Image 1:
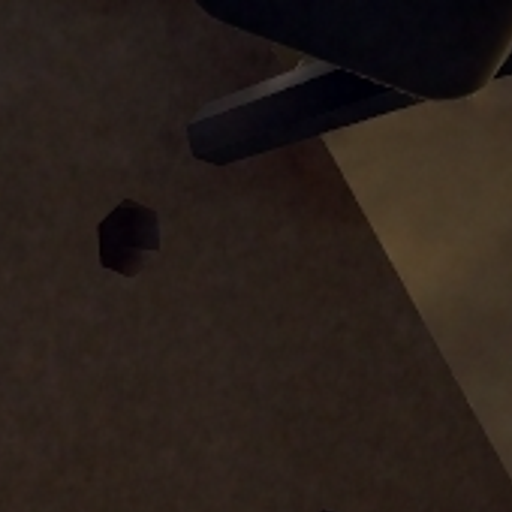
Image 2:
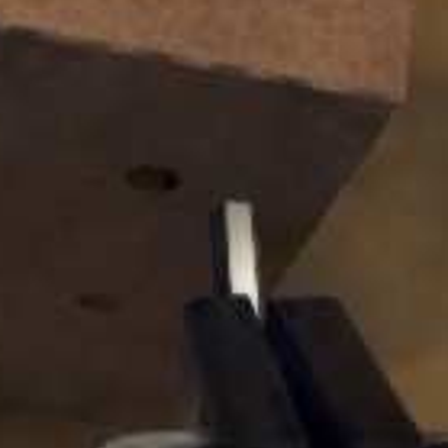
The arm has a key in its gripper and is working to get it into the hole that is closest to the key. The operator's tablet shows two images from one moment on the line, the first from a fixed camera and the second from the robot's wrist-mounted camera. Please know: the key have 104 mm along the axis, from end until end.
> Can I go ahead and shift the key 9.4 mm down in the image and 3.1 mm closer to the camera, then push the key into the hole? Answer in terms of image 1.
No. Tilt the key's back end 13° down in the image and 6° farther from the camera, pivoting on its leading end. Then make that move, and push it straight in.
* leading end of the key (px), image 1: (210, 135)
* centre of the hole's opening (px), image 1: (129, 238)
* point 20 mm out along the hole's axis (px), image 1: (280, 264)
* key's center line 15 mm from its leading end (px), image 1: (324, 95)
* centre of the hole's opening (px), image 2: (152, 178)
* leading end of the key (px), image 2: (233, 212)
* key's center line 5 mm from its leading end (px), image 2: (235, 249)
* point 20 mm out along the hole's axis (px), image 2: (131, 339)
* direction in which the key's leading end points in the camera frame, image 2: [0.04, -0.80, 0.60]
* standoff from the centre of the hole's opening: 4.4 mm
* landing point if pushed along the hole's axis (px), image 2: (237, 177)
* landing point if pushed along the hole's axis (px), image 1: (178, 133)

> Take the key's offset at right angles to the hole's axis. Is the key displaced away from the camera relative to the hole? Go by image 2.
No

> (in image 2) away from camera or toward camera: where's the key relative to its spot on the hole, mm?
toward camera, 2.8 mm

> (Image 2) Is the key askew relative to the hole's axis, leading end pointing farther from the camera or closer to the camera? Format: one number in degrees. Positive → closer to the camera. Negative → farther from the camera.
-12

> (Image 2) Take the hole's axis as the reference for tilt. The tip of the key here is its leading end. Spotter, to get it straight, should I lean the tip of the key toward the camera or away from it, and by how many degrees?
Toward the camera, 12°
